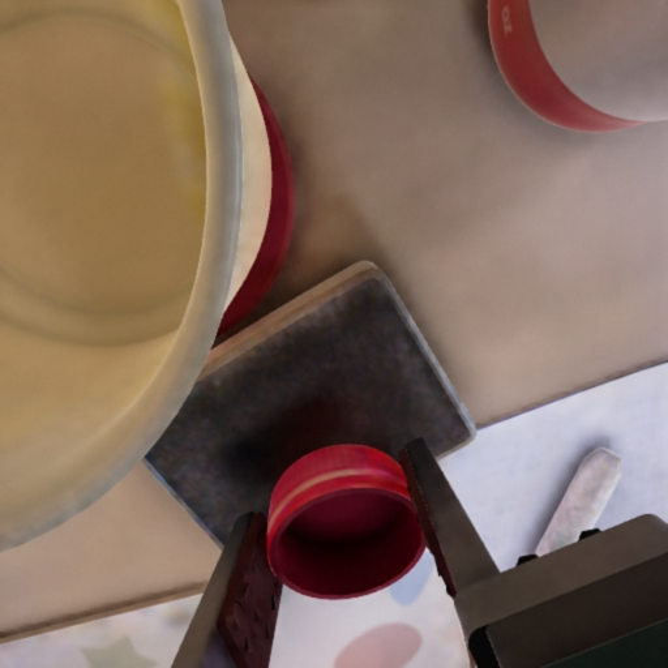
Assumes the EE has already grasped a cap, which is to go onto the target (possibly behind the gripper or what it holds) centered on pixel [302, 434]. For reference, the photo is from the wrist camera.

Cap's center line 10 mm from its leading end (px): (345, 524)
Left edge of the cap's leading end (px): (271, 506)
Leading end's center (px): (340, 495)
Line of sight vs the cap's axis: 46.8 degrees
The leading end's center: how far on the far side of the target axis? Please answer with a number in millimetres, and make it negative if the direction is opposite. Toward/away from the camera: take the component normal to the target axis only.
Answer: 16.0
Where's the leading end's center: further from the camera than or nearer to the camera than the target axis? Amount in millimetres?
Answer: 16.0 mm further
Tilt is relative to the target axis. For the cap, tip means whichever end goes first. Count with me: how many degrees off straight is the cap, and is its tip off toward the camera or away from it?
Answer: 9.9 degrees, toward the camera.
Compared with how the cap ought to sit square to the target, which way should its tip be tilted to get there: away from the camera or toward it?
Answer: Away from the camera
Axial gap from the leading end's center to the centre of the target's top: 8.6 mm
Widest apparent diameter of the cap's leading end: 137 px
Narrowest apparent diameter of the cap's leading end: 99 px
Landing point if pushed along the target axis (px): (337, 477)
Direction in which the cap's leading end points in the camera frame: [-0.14, -0.44, 0.89]
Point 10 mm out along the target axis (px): (302, 452)
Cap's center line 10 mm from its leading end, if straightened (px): (343, 519)
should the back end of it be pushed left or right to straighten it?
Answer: left
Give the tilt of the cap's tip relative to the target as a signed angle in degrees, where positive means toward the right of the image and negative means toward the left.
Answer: -2.6°
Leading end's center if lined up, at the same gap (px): (302, 449)
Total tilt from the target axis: 10.2 degrees
